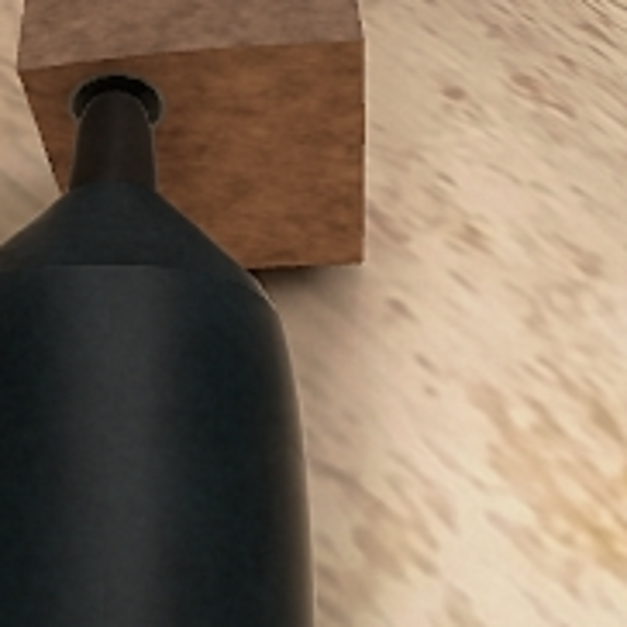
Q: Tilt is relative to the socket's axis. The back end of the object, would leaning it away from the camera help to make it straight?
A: Yes

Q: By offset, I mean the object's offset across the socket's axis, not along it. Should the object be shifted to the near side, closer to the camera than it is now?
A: No

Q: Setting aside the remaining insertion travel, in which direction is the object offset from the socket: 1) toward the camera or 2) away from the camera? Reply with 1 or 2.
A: 1
